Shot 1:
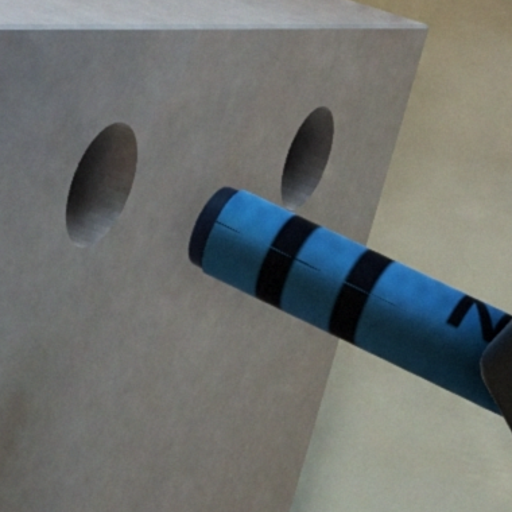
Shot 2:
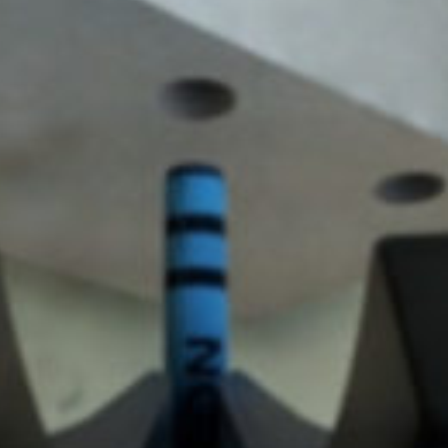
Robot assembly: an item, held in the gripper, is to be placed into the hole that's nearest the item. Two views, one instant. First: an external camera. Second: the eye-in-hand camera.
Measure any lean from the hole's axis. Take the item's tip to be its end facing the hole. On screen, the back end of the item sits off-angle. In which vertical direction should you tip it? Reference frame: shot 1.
Up
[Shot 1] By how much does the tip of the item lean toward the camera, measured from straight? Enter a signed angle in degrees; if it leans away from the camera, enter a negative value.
6.6°
